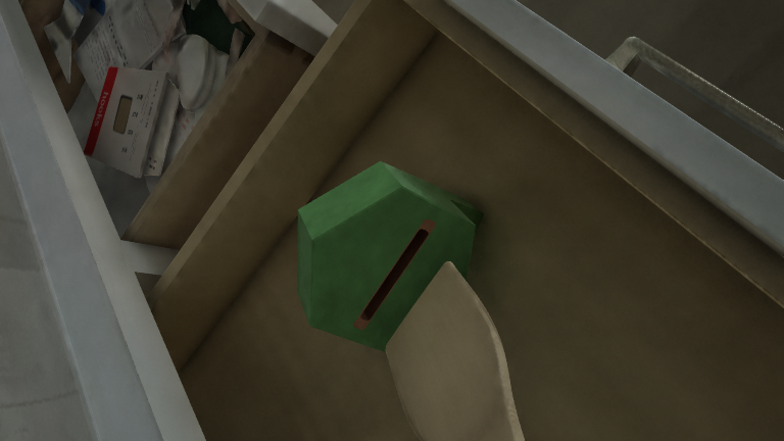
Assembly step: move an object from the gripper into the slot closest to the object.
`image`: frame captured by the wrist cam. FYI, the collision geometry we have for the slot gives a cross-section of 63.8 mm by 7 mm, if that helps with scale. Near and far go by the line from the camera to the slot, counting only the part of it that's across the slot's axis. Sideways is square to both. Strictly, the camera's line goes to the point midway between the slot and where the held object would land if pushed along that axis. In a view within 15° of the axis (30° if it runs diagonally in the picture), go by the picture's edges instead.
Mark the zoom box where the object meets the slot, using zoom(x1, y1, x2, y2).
zoom(280, 121, 600, 441)
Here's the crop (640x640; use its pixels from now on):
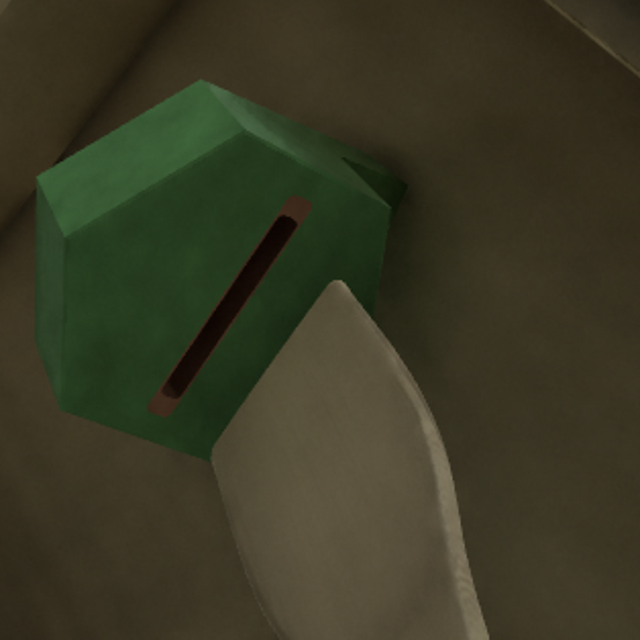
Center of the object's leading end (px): (272, 365)
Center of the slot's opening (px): (228, 309)
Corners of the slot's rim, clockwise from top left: (281, 212), (299, 222), (177, 400), (158, 393)
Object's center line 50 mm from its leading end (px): (330, 479)
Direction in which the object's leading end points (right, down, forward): [-0.22, -0.38, 0.90]
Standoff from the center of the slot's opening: 30.4 mm
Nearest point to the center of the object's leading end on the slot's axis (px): (266, 369)
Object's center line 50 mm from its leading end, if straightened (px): (353, 489)
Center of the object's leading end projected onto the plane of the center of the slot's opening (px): (233, 305)

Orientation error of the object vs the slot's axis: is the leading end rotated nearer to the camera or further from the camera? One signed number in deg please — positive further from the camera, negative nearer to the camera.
7.2

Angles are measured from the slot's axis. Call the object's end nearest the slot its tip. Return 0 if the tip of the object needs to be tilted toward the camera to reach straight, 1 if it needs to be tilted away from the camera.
0

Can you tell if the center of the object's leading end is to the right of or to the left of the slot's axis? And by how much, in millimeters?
Right, 1.8 mm

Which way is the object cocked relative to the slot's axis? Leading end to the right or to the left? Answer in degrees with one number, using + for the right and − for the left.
3.6

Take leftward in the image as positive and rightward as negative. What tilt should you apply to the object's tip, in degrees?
3.6°
